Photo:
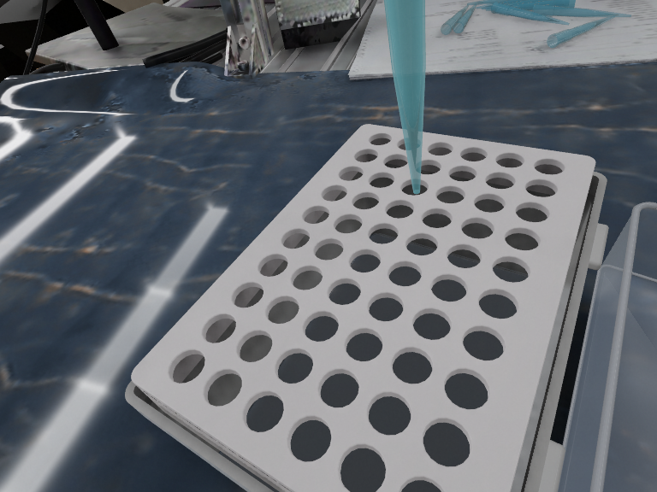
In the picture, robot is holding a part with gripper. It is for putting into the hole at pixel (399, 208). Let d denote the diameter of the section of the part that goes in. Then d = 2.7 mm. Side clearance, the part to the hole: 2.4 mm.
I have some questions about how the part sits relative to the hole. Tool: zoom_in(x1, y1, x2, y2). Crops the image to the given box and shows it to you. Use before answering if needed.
zoom_in(290, 0, 540, 250)
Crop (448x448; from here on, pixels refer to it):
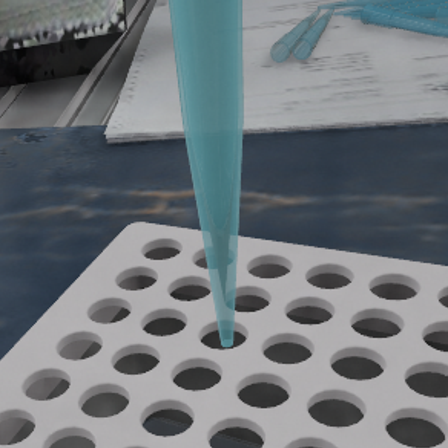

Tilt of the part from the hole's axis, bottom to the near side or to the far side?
far side

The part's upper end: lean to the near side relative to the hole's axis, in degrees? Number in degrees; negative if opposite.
3.9

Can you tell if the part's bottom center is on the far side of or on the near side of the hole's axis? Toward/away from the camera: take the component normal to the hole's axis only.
near side

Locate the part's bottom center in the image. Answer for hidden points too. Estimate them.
(227, 343)

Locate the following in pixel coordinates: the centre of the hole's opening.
(196, 373)

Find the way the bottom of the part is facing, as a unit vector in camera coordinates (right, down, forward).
[0.21, 0.65, 0.73]

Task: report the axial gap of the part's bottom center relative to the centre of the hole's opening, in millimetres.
11.6

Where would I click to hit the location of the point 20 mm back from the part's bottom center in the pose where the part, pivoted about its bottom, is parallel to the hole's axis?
(226, 205)

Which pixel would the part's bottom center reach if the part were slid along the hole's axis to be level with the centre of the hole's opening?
(227, 406)

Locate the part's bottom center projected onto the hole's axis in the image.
(194, 311)
